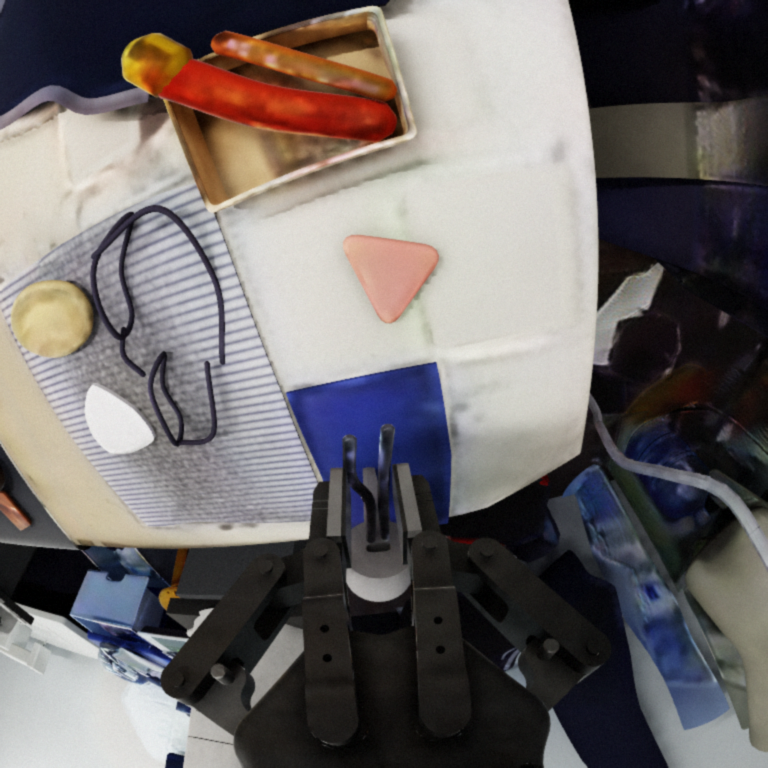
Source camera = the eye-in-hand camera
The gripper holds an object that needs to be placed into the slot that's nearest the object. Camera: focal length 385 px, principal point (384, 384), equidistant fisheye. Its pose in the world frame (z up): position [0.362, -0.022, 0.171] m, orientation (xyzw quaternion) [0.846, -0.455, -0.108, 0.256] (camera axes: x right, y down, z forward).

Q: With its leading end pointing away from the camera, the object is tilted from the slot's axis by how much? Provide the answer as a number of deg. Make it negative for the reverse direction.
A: 0
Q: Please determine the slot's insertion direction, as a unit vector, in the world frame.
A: [-0.83, -0.55, 0.00]
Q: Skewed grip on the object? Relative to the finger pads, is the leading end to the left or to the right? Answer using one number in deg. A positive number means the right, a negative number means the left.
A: -2
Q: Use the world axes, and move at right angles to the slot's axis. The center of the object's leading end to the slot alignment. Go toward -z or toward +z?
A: +z
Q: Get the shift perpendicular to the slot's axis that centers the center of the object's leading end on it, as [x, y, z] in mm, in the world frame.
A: [0.0, 0.0, 3.1]
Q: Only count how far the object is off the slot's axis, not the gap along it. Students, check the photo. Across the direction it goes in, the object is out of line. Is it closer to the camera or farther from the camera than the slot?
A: Farther
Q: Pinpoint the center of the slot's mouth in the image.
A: (378, 547)
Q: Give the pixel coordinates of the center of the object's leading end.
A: (378, 540)
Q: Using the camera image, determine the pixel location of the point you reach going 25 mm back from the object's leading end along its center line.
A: (377, 509)
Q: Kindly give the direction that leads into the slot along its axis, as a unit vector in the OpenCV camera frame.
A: [-0.01, 0.85, 0.53]
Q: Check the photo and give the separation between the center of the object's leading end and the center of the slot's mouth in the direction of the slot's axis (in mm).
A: 2
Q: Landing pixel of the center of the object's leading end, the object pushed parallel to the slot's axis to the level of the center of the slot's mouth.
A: (378, 542)
